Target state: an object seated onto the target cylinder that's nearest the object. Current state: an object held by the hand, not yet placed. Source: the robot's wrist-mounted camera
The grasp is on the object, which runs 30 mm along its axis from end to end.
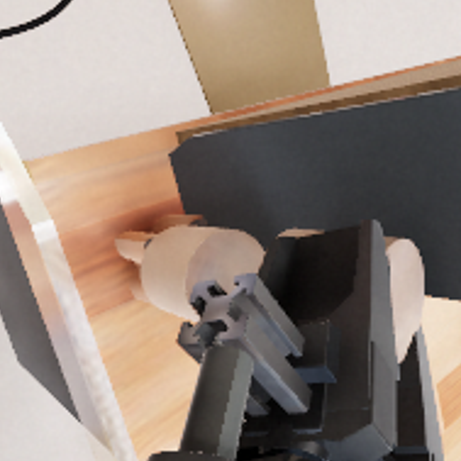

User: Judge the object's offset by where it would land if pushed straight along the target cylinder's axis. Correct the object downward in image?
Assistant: Yes
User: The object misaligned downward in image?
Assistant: No
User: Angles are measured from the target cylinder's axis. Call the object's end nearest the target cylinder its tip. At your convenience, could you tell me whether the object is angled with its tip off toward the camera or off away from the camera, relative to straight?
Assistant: Toward
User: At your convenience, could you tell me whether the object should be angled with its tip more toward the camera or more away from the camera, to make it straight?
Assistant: Away
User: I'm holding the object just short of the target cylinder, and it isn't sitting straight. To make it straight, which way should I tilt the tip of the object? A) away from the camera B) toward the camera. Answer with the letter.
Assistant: A
